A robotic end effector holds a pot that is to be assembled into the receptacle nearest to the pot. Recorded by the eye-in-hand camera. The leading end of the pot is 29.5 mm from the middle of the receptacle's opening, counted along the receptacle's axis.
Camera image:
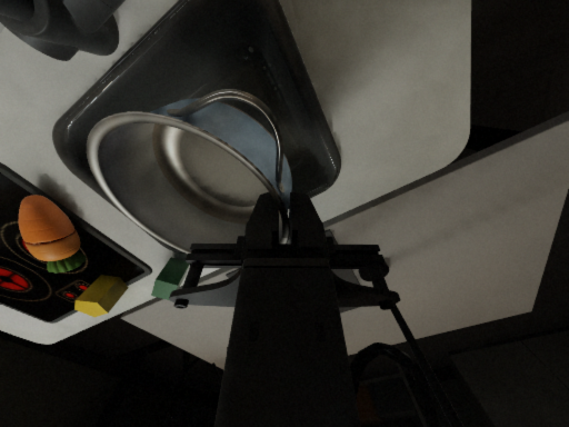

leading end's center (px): (228, 171)
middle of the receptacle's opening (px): (201, 163)
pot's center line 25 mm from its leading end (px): (215, 189)
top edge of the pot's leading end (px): (208, 106)
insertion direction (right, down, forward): [-0.02, -0.53, 0.85]
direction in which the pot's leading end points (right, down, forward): [0.19, -0.71, 0.68]
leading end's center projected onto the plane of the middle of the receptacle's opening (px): (236, 161)
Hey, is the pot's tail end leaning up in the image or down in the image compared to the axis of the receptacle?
down
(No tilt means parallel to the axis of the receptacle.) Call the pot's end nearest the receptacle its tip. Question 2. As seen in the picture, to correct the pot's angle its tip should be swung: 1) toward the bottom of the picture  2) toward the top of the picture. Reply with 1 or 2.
1
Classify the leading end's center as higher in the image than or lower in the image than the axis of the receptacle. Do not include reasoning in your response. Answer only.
higher
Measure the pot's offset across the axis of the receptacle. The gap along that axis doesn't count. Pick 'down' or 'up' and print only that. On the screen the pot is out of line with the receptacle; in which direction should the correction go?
down
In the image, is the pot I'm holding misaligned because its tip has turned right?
Yes
